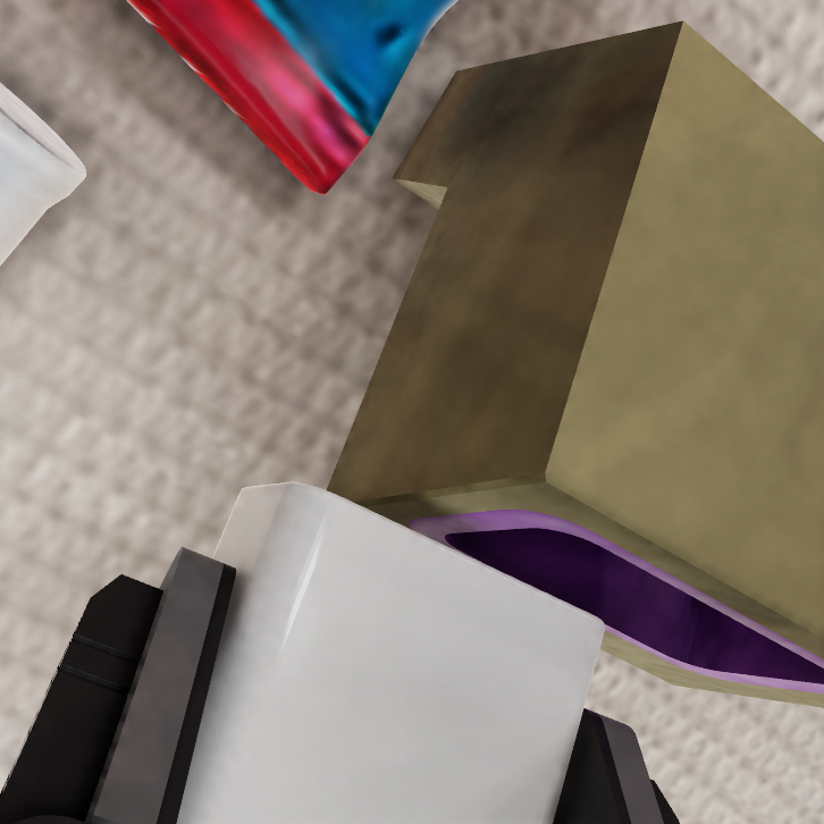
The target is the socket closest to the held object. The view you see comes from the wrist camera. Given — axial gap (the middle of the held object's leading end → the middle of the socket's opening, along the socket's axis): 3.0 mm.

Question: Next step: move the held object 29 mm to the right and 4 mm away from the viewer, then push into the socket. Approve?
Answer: Not yet. Tilt the held object's tail end 3° toward the viewer, pivoting on its leading end. Then make that move, and push it straight in.
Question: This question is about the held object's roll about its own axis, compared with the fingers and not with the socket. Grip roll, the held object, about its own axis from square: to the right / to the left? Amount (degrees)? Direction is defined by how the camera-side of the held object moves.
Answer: 9° right
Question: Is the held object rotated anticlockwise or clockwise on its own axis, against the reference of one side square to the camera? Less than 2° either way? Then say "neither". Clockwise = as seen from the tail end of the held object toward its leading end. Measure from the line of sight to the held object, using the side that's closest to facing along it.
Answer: Clockwise
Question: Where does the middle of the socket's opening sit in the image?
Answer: [638, 609]
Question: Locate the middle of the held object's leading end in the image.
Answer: [423, 555]
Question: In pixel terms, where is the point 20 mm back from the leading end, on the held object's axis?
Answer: [371, 706]
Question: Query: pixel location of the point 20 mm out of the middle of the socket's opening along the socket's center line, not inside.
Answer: [599, 765]
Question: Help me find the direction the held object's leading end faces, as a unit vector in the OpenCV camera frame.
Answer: [0.34, -0.89, 0.31]
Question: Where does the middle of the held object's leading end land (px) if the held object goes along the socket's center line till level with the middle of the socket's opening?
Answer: [430, 534]
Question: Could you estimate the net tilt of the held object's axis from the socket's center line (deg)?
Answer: 3
